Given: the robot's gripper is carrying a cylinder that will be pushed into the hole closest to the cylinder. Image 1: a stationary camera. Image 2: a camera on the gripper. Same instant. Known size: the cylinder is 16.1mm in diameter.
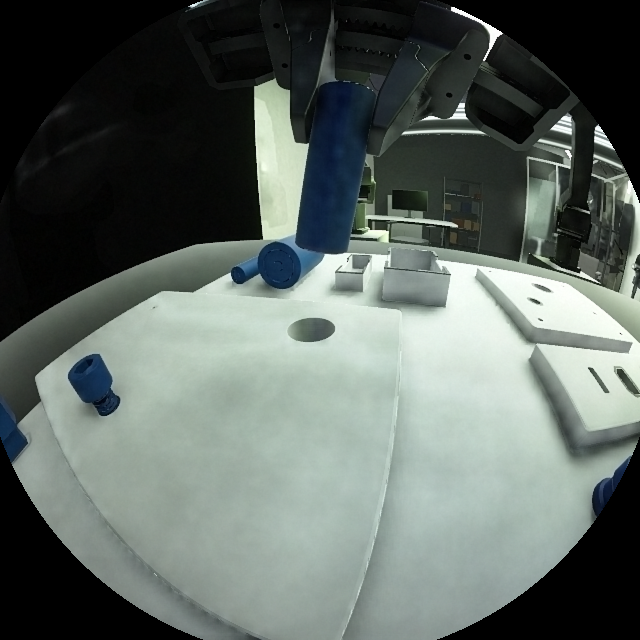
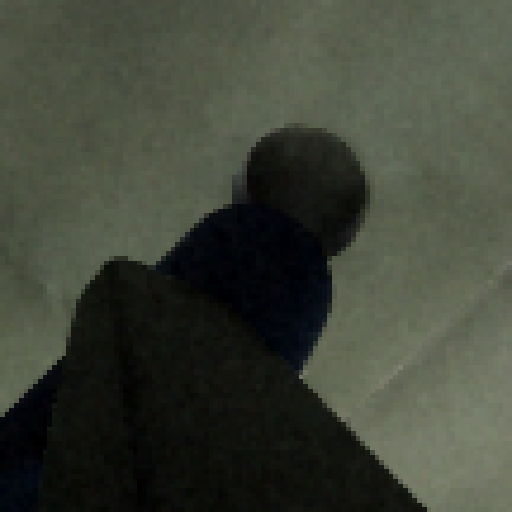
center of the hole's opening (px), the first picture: (310, 328)
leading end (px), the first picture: (321, 246)
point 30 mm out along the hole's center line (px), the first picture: (304, 242)
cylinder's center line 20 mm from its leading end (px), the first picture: (332, 181)
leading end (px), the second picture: (253, 282)
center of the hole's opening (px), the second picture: (300, 194)
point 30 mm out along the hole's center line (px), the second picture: (278, 242)
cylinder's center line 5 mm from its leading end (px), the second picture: (239, 302)
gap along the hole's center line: 28.4 mm
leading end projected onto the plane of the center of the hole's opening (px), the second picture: (279, 228)
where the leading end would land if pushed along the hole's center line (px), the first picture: (324, 328)
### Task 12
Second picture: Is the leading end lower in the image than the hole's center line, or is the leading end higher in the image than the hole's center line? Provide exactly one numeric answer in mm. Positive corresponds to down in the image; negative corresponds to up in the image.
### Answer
4.1
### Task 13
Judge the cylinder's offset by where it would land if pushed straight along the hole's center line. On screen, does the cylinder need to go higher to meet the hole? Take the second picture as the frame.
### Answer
Yes
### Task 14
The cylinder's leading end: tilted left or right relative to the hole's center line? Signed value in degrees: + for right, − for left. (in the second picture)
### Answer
9.3
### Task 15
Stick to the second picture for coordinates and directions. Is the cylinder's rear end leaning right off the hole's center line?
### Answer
no
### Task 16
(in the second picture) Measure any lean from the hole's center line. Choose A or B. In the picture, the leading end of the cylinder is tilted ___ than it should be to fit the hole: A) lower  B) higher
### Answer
B
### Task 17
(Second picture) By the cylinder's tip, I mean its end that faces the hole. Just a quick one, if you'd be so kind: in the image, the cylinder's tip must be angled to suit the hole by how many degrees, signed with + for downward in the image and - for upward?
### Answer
+7.6°
